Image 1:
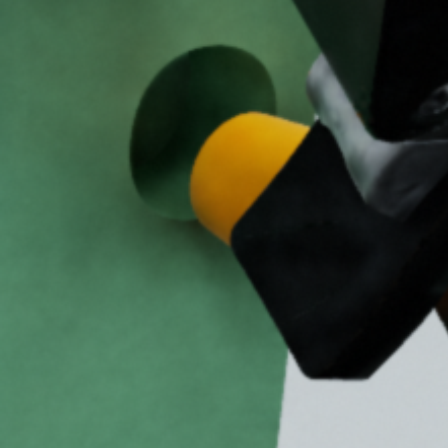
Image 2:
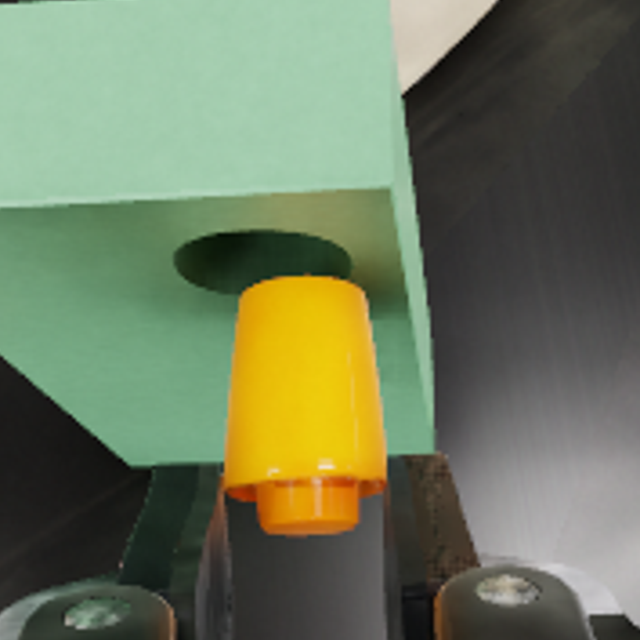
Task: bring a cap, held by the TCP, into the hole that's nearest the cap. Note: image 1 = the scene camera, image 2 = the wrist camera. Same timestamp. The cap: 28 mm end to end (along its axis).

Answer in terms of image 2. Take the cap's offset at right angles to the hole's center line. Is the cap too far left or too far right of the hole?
right
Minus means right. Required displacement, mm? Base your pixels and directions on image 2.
4.6 mm
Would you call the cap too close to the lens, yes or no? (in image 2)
No
